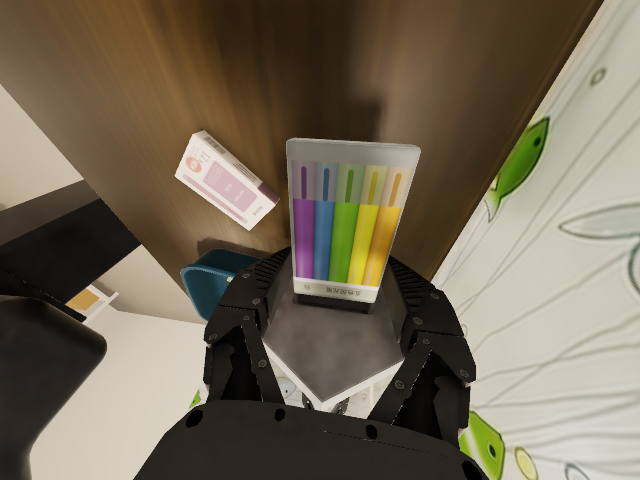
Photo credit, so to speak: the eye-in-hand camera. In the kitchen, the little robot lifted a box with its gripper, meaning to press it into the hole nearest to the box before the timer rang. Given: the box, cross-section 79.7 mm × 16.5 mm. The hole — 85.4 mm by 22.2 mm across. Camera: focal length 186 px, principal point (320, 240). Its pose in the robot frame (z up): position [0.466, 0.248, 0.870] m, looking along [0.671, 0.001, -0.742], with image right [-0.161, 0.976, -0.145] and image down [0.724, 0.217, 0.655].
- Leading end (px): (333, 292)
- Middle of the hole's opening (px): (333, 299)
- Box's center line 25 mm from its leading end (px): (336, 274)
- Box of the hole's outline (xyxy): [291, 285, 374, 315]
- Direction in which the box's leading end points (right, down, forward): [-0.04, 0.84, 0.55]
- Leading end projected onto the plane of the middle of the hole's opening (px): (333, 300)
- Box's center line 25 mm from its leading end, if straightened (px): (335, 277)
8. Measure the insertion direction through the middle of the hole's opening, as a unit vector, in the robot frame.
[0.99, 0.15, 0.00]
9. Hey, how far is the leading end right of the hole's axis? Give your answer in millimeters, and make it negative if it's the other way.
0.2
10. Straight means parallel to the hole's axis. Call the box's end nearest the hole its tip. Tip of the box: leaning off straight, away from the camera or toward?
Toward
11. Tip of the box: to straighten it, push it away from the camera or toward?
Away
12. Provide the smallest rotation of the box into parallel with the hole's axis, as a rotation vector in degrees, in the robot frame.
[-1, 8, 0]
